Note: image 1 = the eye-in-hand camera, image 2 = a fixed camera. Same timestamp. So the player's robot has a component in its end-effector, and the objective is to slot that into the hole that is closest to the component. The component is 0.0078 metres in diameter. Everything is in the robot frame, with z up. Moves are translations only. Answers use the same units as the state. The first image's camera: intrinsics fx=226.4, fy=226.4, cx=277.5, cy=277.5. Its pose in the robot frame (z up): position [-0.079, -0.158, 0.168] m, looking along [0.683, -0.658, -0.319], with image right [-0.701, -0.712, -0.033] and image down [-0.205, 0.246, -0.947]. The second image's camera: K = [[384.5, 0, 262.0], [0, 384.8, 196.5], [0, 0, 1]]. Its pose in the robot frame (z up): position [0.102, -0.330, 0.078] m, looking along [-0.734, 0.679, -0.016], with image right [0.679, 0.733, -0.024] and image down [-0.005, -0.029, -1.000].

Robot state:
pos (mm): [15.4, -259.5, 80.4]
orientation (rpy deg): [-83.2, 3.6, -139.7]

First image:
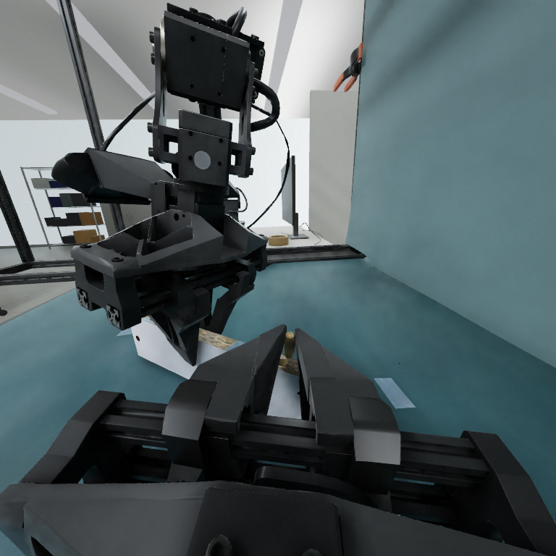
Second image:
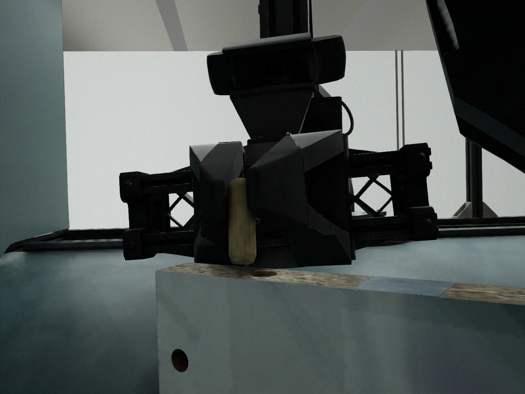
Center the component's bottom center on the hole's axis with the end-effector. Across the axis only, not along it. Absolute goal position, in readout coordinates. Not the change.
[17.1, -253.4, 80.4]

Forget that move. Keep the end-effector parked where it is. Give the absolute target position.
[15.4, -259.5, 80.4]

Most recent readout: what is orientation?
[-83.2, 3.6, -139.7]
